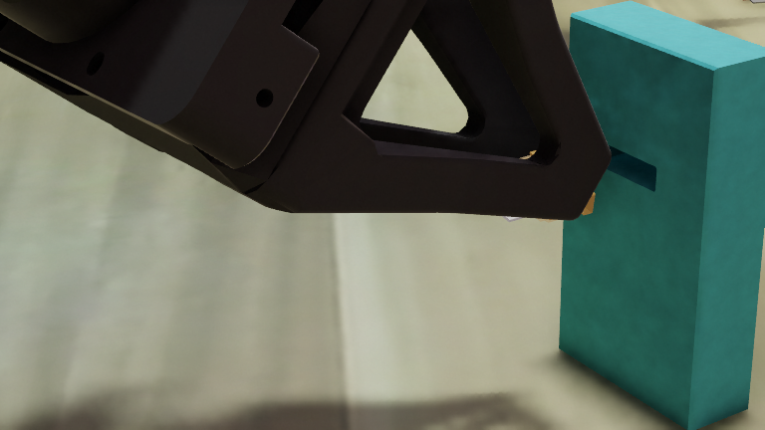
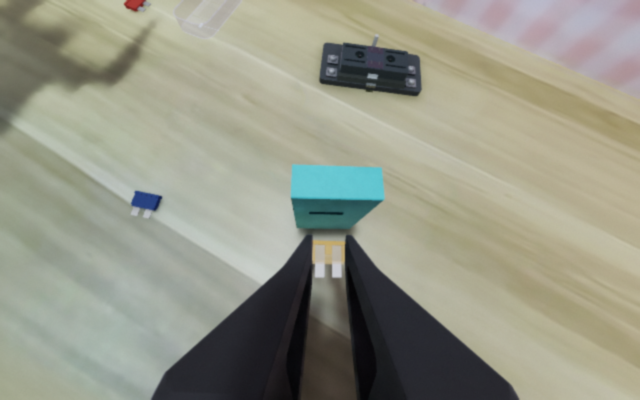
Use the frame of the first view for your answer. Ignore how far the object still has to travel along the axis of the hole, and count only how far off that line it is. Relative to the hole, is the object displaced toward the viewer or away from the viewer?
Toward the viewer
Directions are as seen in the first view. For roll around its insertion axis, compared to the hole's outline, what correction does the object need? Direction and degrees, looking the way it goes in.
Counterclockwise 9°
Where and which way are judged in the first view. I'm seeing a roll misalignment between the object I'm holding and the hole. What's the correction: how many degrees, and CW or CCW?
9° CCW
